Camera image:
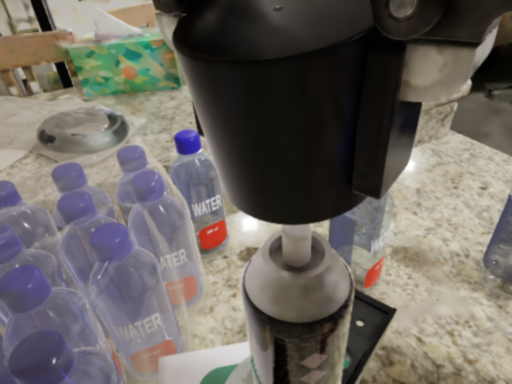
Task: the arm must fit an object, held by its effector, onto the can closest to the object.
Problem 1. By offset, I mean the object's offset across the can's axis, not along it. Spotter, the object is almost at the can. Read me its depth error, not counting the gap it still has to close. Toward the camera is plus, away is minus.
+10 mm
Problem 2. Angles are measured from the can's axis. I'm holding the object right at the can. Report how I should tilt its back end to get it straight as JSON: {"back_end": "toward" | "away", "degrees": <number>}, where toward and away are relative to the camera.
{"back_end": "away", "degrees": 9.9}
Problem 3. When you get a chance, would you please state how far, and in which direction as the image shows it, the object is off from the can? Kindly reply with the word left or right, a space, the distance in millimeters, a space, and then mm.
right 1 mm
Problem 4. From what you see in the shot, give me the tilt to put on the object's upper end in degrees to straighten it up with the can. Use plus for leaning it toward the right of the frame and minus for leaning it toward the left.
5.9°
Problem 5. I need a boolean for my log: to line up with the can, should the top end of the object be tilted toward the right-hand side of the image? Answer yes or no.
yes
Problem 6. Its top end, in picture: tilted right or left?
left
